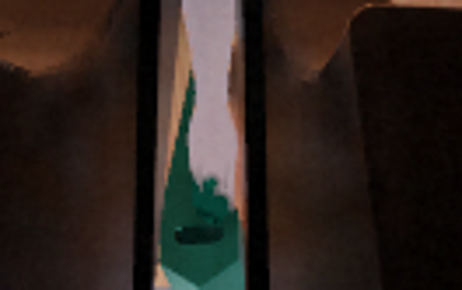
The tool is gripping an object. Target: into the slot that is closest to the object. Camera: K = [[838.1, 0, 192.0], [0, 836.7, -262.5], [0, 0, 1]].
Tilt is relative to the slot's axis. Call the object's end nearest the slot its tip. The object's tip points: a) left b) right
a
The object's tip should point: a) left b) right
b
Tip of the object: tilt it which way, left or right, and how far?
4.4° to the right
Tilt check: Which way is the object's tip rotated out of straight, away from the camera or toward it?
The tip is rotated 3.7° away from the camera.
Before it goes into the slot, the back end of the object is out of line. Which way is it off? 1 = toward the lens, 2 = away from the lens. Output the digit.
1
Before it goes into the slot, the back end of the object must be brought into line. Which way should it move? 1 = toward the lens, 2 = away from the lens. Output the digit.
2
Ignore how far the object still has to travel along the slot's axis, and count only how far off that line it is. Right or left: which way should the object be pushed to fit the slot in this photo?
It should be pushed to the left.
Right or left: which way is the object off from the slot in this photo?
It's off to the right.
